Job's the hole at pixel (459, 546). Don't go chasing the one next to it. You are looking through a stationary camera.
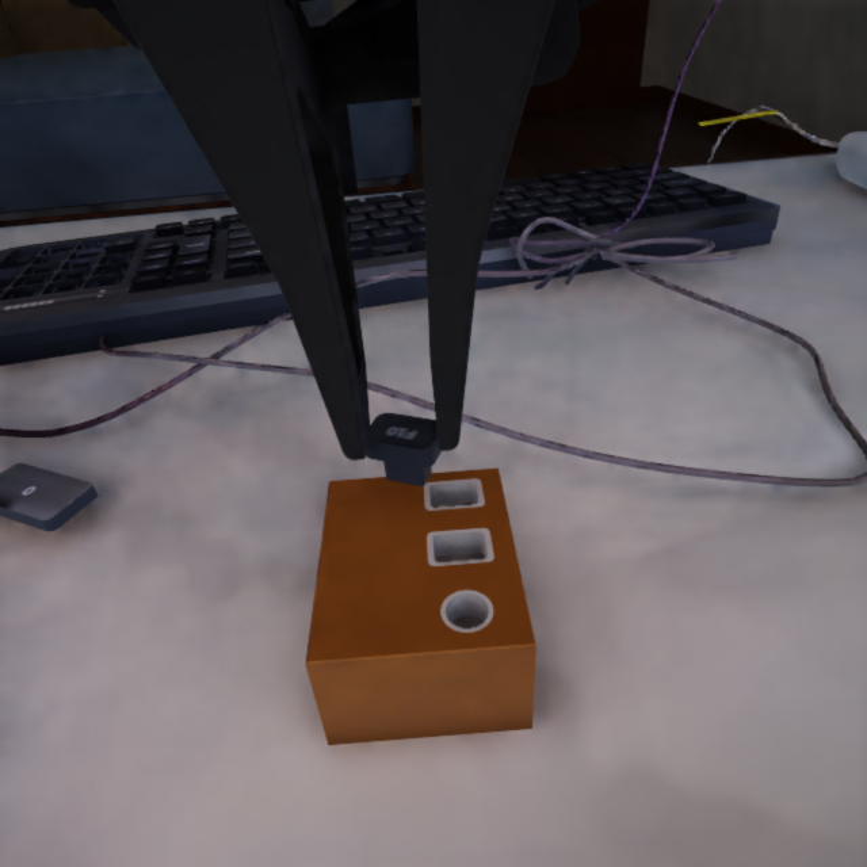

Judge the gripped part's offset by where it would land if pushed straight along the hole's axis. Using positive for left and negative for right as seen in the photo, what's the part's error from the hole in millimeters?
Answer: +10 mm

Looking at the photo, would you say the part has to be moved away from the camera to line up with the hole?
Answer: No

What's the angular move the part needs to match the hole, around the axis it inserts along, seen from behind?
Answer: 23.9 degrees counterclockwise

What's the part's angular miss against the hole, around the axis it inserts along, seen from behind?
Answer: 23.9 degrees clockwise

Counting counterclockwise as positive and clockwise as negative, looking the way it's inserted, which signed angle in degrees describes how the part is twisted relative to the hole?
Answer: -23.9°
